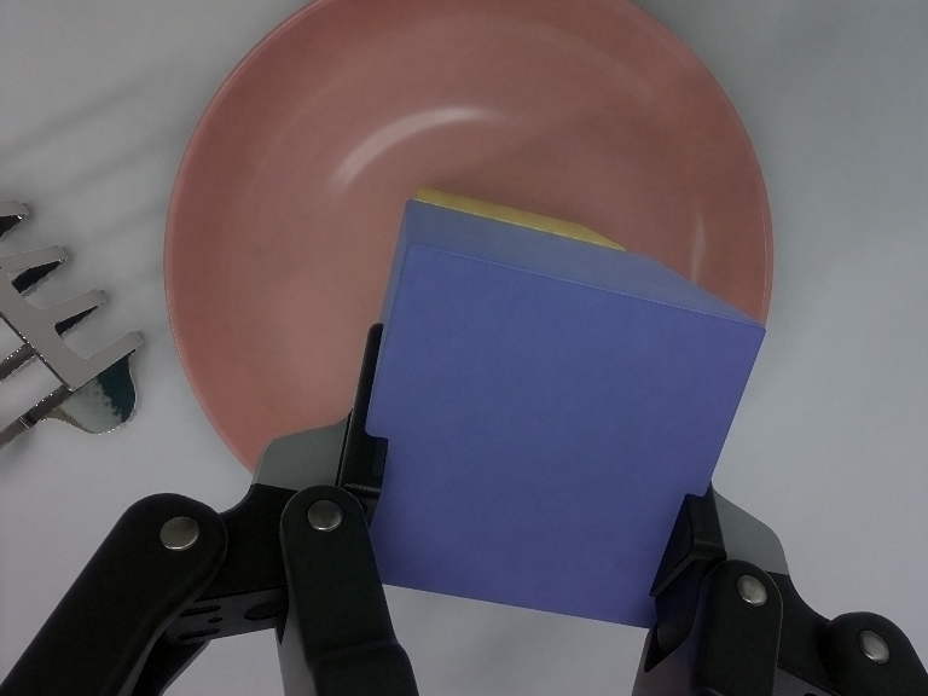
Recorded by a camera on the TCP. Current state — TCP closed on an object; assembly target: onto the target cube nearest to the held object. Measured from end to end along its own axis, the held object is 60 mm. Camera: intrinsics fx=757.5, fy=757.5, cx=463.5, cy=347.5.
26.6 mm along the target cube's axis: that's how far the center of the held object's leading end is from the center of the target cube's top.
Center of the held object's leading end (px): [500, 347]
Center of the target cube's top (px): [495, 331]
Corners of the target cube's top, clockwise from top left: [413, 197], [629, 248], [570, 452], [366, 410]
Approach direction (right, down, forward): [-0.05, -0.26, 0.96]
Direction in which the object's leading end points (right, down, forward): [-0.07, -0.30, 0.95]
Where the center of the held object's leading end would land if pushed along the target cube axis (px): [490, 322]
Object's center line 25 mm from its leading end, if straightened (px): [511, 378]
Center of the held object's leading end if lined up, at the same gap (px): [505, 357]
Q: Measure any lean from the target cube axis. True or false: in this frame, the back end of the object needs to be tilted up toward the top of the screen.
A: True
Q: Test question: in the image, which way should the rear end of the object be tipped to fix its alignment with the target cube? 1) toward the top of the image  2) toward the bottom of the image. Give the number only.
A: 1
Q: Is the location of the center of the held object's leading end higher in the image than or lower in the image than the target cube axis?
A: Higher
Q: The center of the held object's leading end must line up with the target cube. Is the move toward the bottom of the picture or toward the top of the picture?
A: Down
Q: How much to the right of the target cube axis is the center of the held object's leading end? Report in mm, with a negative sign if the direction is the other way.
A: -1.3
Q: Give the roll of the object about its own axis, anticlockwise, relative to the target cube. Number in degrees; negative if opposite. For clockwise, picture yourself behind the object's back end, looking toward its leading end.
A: -1
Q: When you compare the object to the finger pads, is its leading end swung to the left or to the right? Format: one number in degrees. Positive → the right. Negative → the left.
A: 0
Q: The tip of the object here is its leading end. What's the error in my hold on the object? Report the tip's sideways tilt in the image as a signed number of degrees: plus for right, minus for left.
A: -2°
